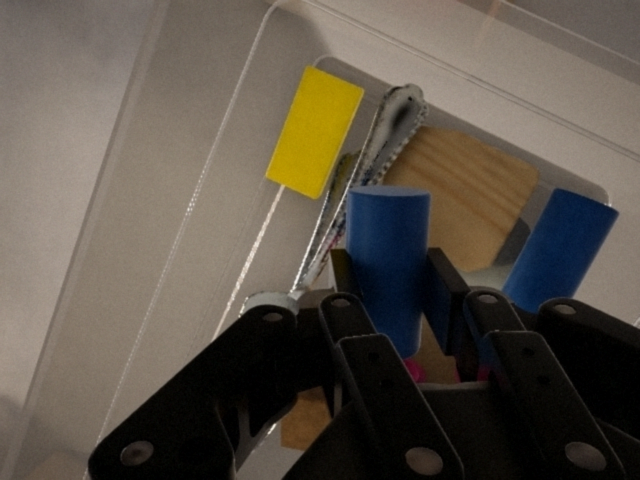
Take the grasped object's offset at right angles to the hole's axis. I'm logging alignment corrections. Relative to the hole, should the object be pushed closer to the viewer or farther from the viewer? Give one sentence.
It should be pushed farther from the viewer.
